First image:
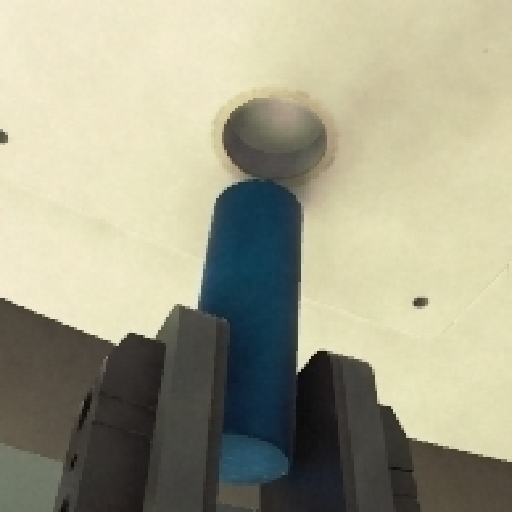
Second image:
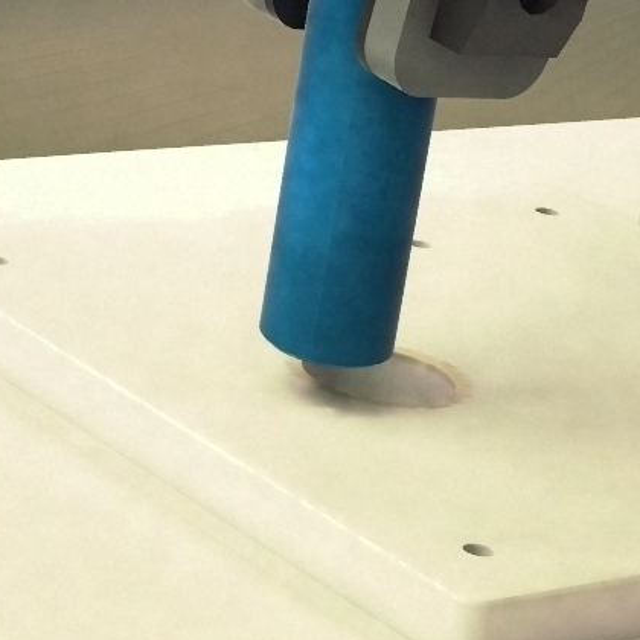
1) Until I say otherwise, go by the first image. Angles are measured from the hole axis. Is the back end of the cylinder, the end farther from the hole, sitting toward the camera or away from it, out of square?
Away from it

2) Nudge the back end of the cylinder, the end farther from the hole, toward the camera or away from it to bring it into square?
Toward the camera

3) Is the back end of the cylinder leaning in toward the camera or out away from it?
away

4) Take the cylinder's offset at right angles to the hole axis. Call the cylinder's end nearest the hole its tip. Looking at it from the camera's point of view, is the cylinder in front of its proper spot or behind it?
behind

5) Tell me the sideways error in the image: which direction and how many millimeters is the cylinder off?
Left, 2 mm
